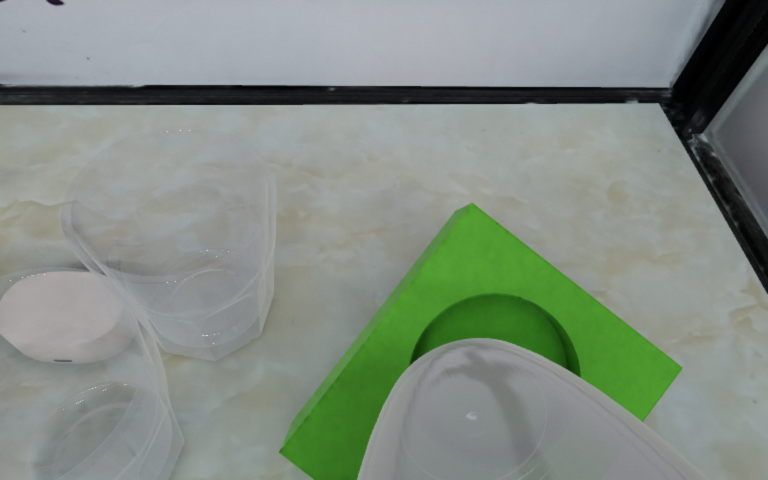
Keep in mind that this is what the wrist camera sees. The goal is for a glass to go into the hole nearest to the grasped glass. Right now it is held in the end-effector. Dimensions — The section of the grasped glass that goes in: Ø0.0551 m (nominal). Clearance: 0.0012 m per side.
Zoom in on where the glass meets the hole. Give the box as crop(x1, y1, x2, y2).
crop(290, 80, 690, 480)
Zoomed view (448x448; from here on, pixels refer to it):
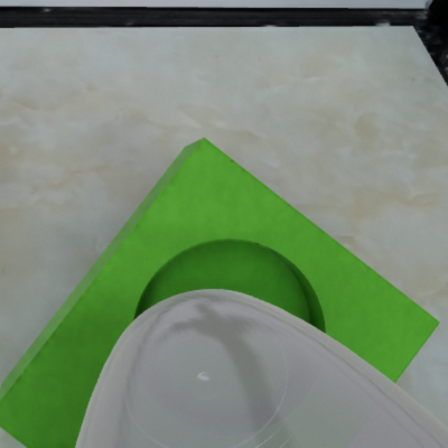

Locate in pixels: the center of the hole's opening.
(229, 336)

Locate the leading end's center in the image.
(205, 380)

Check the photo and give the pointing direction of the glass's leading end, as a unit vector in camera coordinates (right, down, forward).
[-0.05, -0.26, 0.96]

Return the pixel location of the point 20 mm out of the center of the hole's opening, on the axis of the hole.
(247, 353)

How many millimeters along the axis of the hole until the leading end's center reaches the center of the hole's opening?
35.1 mm

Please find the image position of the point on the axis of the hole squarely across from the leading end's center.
(263, 369)

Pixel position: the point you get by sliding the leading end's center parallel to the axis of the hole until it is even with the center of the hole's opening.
(181, 344)

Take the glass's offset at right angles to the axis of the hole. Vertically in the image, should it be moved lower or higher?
Higher

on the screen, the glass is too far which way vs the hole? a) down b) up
a

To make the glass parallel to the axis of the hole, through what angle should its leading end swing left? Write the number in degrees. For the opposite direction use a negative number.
-1

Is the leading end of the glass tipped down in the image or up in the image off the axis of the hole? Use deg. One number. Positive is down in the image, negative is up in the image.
-16

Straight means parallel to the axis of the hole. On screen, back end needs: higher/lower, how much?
Higher, 16°
